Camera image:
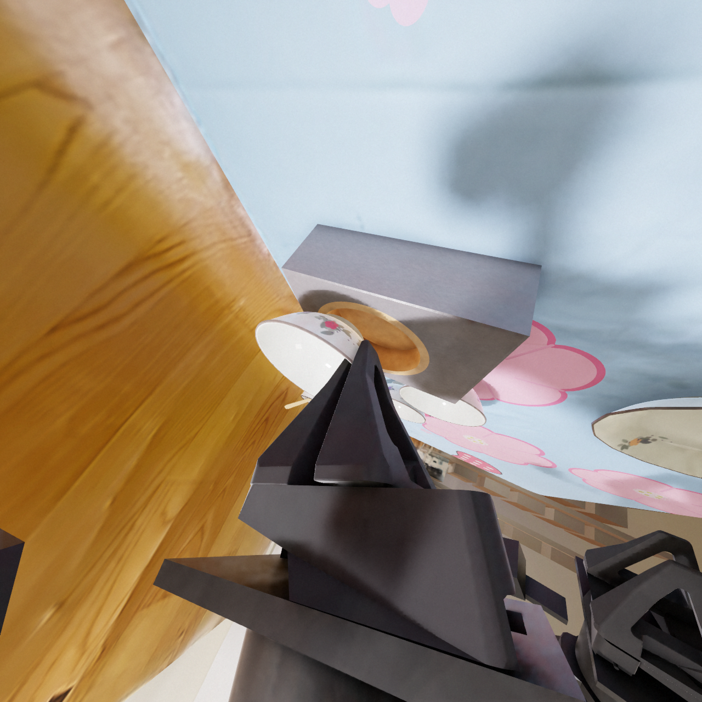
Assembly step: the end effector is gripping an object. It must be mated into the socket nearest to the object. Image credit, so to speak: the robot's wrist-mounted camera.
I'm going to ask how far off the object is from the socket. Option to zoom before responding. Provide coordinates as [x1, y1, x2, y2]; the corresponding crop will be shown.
[210, 140, 510, 440]
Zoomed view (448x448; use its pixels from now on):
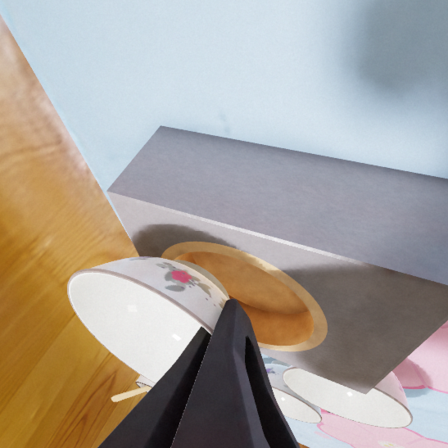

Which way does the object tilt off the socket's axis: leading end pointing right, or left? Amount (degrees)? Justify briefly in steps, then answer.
Leading end at (194, 291)
30 mm back along its center line: (162, 336)
If it were straight, that would be at (165, 341)
The difference has a component of 4.2 px left
At about 2.18 px/mm, that's 4.2 / 2.18 = 1.9 mm
Its rear end leans asin(1.9 / 30) = 4° that way, so its leading end points right
Answer: right, 4 degrees

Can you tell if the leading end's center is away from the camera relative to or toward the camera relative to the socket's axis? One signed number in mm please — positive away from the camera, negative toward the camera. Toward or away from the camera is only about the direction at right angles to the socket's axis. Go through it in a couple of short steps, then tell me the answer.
Leading end at (194, 291), socket at (237, 304)
Gap along the axis ≈ 5.6 mm
Pushed straight in, it lands at (199, 282)
Its miss has a component of 1.7 px toward the camera
Scale that way ≈ 0.86 px/mm
Offset = 1.7 / 0.86 = 2.0 mm
Answer: -2.0

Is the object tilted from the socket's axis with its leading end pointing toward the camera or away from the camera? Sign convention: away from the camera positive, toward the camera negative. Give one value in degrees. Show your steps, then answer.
If it were straight, the object would be seen about 66° from end-on
It's seen about 57° from end-on
Its rear end leans 66 - 57 = 9° toward the camera, so its leading end points away from the camera
Answer: 9

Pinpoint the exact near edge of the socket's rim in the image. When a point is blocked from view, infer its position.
(263, 270)

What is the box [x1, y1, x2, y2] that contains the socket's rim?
[169, 252, 313, 345]

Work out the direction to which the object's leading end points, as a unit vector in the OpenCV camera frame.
[0.46, -0.73, 0.51]

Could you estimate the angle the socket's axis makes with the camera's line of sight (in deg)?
64 degrees
